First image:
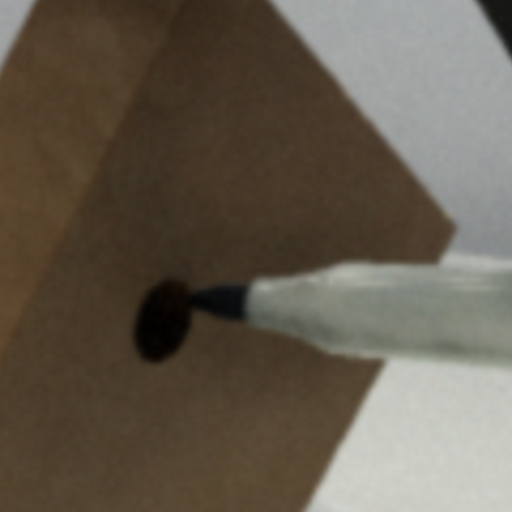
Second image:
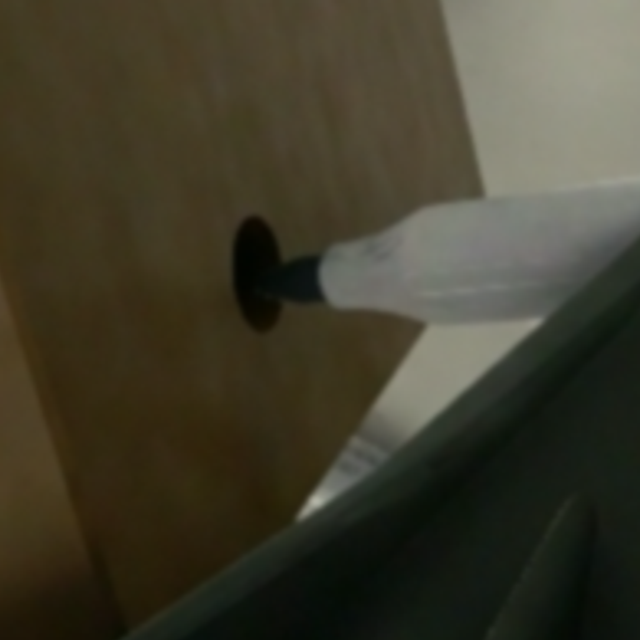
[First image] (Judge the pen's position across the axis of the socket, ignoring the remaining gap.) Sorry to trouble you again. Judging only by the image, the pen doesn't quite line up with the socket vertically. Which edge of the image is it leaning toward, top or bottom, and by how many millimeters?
Top, 2.7 mm

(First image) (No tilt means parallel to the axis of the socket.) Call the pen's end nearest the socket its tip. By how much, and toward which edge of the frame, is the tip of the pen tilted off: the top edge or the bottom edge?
11° toward the bottom edge

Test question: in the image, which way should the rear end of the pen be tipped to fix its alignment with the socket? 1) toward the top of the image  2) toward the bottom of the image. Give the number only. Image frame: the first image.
2

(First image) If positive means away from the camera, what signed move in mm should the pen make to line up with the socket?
-1.0 mm

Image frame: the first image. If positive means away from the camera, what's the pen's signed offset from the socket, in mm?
+1.0 mm

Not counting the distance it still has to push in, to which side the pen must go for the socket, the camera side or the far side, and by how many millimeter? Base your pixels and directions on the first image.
To the camera side, 1.0 mm.

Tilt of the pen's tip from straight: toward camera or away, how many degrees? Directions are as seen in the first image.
Toward, 9°

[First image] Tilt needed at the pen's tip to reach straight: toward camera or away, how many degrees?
Away, 9°
